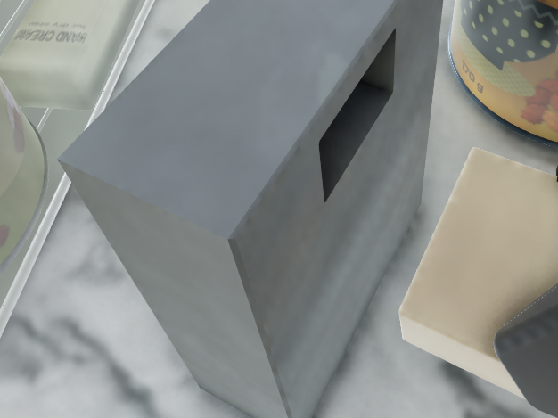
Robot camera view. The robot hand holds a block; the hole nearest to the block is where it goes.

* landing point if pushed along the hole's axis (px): (317, 193)
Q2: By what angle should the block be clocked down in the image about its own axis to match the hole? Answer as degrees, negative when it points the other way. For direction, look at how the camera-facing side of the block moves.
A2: -10
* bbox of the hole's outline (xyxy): [318, 26, 395, 203]
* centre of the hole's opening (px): (360, 114)
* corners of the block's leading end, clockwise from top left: (472, 144), (467, 189), (401, 339), (397, 312)
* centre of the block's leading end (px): (436, 243)
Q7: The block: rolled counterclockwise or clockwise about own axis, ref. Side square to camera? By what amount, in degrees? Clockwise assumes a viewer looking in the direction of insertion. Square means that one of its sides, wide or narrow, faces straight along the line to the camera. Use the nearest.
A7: clockwise, 19°
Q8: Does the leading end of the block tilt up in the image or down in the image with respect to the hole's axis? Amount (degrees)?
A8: 0°
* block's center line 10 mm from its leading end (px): (508, 273)
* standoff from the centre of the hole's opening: 18.5 mm
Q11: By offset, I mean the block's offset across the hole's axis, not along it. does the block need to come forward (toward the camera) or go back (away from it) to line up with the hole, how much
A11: back, 5.8 mm
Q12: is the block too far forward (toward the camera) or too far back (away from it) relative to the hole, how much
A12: too far forward, 5.8 mm
